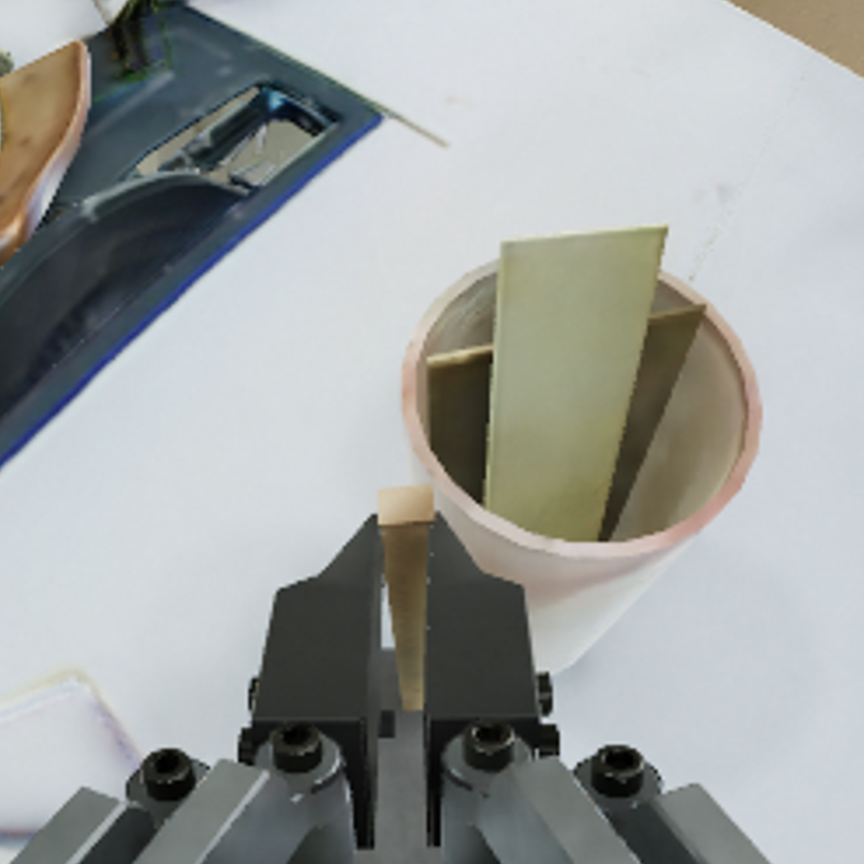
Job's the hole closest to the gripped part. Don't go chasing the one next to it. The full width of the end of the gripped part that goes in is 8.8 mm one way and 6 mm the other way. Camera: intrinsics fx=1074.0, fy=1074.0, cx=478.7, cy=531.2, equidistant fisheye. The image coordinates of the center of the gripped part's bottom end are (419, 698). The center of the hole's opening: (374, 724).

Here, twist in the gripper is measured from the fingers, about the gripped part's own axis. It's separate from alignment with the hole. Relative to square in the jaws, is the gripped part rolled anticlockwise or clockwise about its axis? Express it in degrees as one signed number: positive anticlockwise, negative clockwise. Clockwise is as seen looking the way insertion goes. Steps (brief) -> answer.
Across its lower end, its midline runs from (402, 700) to (437, 696)
Square in the fingers, that would run from (402, 698) to (437, 698)
So it's rolled about 5° anticlockwise
So: 5
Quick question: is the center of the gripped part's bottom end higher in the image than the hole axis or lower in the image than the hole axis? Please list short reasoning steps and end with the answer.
Lower end at (419, 698), hole at (374, 724)
Gap along the axis ≈ 3.6 mm
Pushed straight in, it lands at (419, 702)
Its miss has a component of 23.6 px toward the top of the picture
Scale that way ≈ 3.88 px/mm
Offset = 23.6 / 3.88 = 6.1 mm
So: Higher
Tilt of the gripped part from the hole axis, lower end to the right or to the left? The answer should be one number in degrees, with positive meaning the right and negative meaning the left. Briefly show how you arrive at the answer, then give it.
Lower end at (419, 698)
50 mm back along its center line: (414, 634)
If it were straight, that would be at (419, 634)
The difference has a component of 5.1 px to the left
At about 4.93 px/mm, that's 5.1 / 4.93 = 1.0 mm
Its back end leans asin(1.0 / 50) = 1° that way, so its lower end points to the right
So: 1
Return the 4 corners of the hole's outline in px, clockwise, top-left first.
(354, 711), (394, 710), (395, 737), (355, 739)
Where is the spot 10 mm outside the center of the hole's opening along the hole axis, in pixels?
(373, 715)
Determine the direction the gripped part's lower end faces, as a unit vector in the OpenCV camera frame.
[-0.03, 0.41, 0.91]
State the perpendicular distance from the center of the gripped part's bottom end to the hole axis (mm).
12.6
